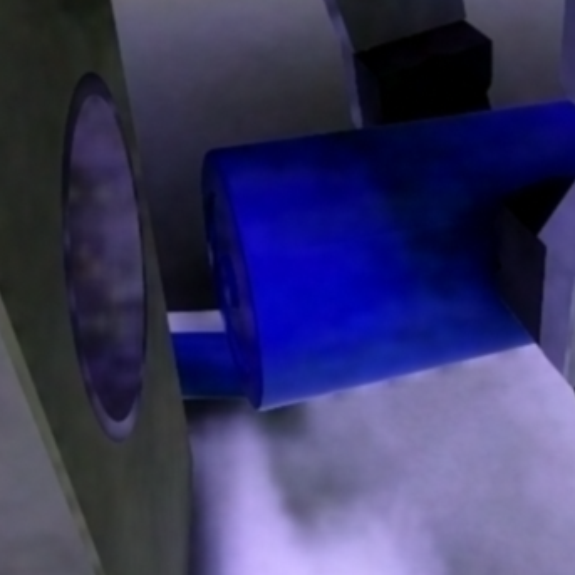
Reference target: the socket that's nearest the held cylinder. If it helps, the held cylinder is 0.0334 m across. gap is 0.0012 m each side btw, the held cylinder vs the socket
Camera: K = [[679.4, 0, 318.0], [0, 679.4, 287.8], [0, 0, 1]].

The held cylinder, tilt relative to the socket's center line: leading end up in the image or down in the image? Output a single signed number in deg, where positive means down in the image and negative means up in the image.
7
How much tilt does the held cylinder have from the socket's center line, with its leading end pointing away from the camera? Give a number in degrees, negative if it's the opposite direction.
-10
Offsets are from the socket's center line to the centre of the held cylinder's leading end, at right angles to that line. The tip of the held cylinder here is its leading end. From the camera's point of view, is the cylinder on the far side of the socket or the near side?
The far side
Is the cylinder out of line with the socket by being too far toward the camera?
No
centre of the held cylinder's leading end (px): (224, 283)
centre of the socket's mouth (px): (114, 260)
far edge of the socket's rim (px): (142, 262)
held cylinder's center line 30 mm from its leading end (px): (437, 242)
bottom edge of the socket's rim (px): (125, 420)
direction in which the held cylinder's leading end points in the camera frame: [-0.95, 0.19, -0.25]
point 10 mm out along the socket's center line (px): (204, 255)
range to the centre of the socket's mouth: 8.0 cm
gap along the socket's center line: 11.6 mm
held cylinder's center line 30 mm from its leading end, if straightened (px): (455, 270)
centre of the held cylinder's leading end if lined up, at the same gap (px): (218, 255)
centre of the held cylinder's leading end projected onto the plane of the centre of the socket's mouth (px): (132, 289)
